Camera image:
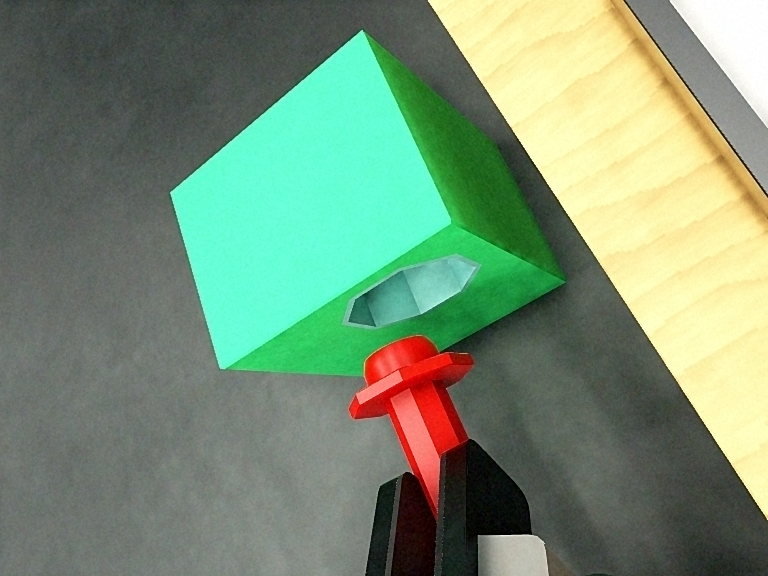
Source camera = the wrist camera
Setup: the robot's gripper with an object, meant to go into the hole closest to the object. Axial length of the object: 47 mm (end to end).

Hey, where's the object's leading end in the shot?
[395, 350]

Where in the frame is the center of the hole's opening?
[411, 294]

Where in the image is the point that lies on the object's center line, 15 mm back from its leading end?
[421, 410]

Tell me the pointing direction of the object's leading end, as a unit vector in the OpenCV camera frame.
[-0.38, -0.86, 0.34]

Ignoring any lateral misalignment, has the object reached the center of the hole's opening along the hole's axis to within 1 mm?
No

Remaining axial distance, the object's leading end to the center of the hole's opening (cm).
1.01 cm

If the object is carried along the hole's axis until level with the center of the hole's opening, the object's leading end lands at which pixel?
[380, 312]

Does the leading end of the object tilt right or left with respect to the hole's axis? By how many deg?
1.7° left

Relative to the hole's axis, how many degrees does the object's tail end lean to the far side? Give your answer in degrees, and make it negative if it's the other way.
1.4

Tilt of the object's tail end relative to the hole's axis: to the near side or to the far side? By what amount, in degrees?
1.4° to the far side

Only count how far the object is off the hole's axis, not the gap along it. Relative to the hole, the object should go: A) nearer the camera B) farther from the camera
A

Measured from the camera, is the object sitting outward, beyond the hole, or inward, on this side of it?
Outward

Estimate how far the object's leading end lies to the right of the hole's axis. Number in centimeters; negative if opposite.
-0.83
